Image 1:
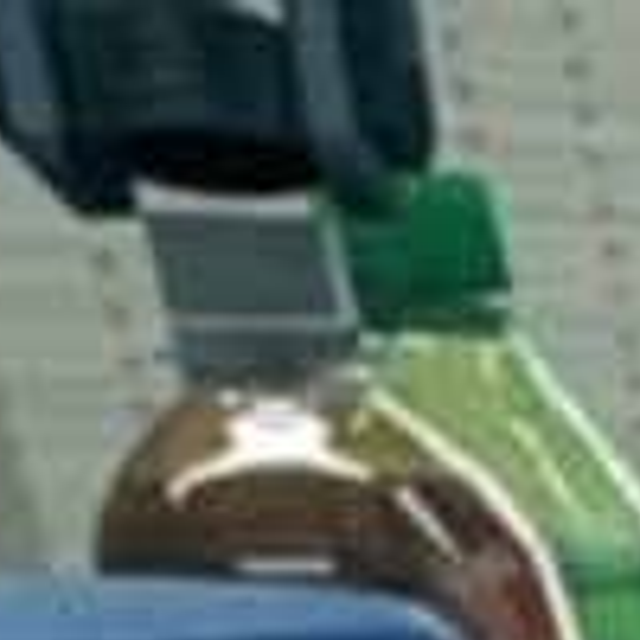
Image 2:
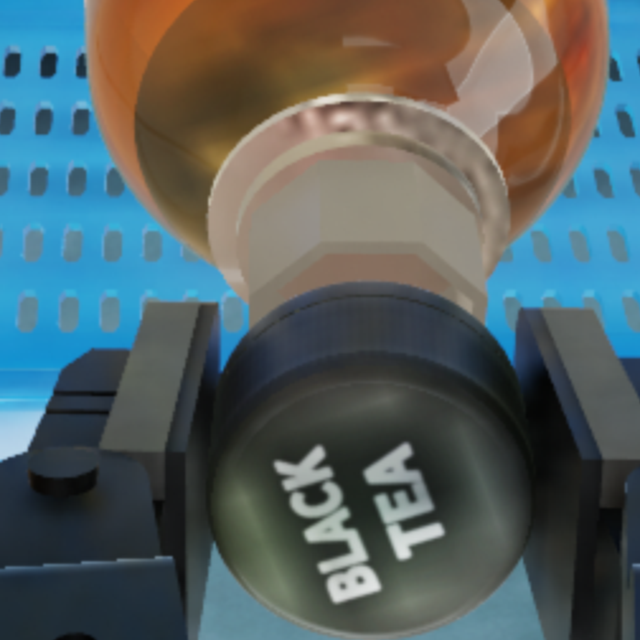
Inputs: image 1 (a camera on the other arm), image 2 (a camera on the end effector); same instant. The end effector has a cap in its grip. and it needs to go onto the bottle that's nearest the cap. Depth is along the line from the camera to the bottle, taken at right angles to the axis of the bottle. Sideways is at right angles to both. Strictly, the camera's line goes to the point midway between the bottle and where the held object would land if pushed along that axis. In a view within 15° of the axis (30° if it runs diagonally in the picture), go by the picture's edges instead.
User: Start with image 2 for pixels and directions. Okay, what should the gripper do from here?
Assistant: Swing the cap's tail end 15 degrees farther from the camera, pivoting on its leading end. Move the cap 5.5 mm closer to the camera. Then slide it straight on.
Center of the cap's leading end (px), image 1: (215, 162)
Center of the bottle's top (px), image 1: (238, 216)
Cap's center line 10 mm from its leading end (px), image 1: (197, 82)
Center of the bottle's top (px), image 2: (365, 334)
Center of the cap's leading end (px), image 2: (367, 420)
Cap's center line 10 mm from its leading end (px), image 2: (369, 474)
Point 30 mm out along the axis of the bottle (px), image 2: (381, 573)
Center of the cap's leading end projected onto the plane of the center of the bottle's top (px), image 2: (365, 376)
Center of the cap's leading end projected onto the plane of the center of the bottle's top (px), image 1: (228, 214)
